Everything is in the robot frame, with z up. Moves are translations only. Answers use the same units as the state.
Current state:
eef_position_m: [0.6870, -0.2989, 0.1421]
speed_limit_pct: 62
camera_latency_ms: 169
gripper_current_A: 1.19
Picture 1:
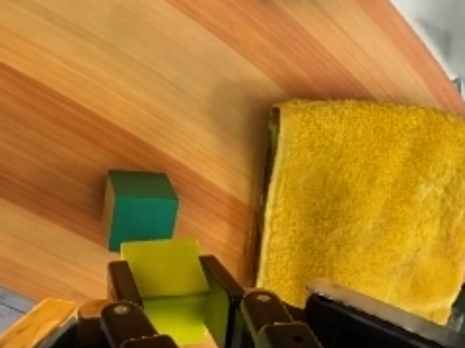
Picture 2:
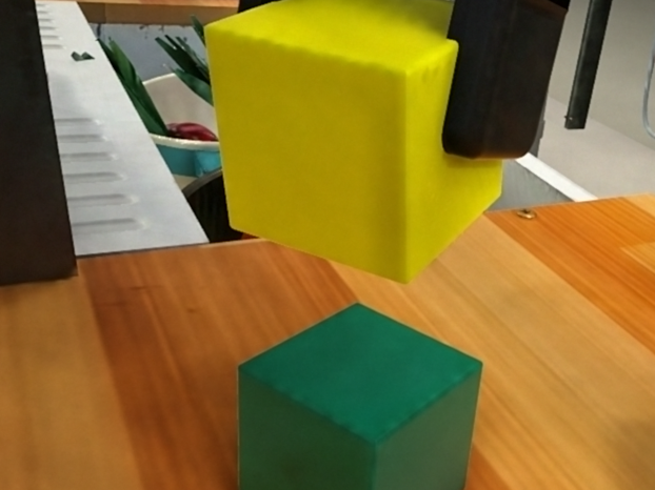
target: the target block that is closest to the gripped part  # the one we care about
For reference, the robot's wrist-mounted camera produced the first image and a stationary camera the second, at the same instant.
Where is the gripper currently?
[0.6870, -0.2989, 0.1421]
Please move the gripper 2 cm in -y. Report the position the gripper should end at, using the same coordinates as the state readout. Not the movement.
[0.6870, -0.3189, 0.1421]
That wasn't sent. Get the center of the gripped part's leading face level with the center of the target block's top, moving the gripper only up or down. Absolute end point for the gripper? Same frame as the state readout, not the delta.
[0.6870, -0.2989, 0.1138]
